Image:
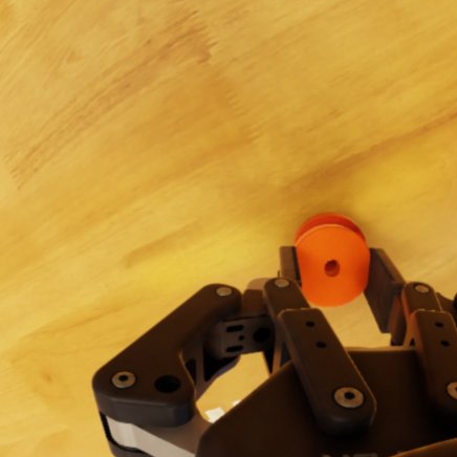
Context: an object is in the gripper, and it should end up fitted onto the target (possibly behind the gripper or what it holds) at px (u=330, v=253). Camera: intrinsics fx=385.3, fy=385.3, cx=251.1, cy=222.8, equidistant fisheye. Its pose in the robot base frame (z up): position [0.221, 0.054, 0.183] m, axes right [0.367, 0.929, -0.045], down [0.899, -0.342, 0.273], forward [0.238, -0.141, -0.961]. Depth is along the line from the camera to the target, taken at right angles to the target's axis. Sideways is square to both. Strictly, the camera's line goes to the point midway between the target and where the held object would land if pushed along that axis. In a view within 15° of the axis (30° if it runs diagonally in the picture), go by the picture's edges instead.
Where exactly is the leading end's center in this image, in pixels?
(328, 263)

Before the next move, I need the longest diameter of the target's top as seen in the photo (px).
75 px

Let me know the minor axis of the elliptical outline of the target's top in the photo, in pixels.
70 px

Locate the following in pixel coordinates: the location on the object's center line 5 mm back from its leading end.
(330, 265)

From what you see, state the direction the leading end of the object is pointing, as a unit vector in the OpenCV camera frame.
[0.03, -0.09, 1.00]

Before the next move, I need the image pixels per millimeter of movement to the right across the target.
2.1

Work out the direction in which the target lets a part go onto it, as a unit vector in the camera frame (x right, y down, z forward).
[0.05, -0.27, 0.96]

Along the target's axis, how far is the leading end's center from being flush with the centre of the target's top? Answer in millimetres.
11.0 mm

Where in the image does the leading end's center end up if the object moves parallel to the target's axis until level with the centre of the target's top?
(325, 255)

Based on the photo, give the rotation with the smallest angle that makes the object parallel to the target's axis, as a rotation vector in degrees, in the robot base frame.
[5, 10, 0]

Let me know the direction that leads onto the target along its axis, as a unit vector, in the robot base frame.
[0.00, 0.00, -1.00]

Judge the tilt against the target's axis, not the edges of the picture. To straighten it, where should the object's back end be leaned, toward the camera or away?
It should be leaned away from the camera.

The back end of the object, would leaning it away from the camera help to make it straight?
Yes

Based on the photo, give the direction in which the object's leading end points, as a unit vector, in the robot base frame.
[0.17, -0.08, -0.98]

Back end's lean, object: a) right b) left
a

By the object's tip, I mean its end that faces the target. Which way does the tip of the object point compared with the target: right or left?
Left
